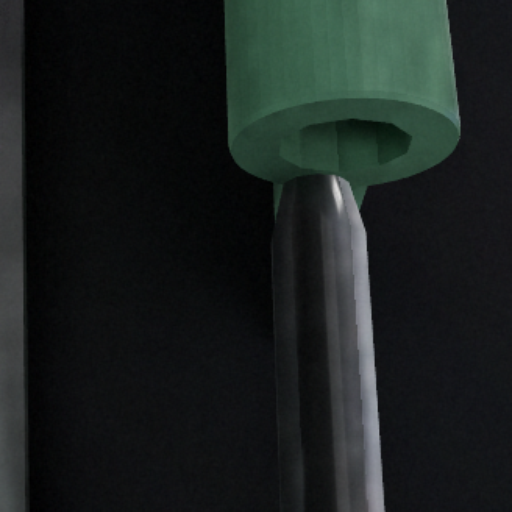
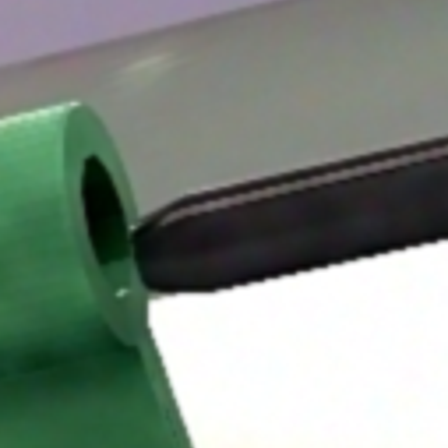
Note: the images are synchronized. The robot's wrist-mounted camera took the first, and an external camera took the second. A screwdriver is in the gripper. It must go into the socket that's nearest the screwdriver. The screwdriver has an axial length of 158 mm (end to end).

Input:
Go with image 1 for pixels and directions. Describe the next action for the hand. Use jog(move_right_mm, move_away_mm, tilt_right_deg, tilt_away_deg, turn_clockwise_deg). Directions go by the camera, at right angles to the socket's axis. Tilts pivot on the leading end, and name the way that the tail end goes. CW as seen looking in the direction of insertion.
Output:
jog(2.8, -1.9, 0, 0, 0)
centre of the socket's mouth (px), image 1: [345, 146]
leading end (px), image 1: [315, 186]
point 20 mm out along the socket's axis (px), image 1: [361, 374]
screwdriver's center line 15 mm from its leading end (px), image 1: [324, 356]
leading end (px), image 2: [143, 255]
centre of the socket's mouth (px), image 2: [106, 225]
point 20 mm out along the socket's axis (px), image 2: [344, 169]
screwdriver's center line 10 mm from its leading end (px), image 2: [262, 228]
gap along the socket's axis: 0.28 cm
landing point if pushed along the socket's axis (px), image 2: [110, 263]
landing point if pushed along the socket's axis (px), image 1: [313, 156]
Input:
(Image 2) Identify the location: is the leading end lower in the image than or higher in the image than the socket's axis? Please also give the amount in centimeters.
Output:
0.30 cm lower
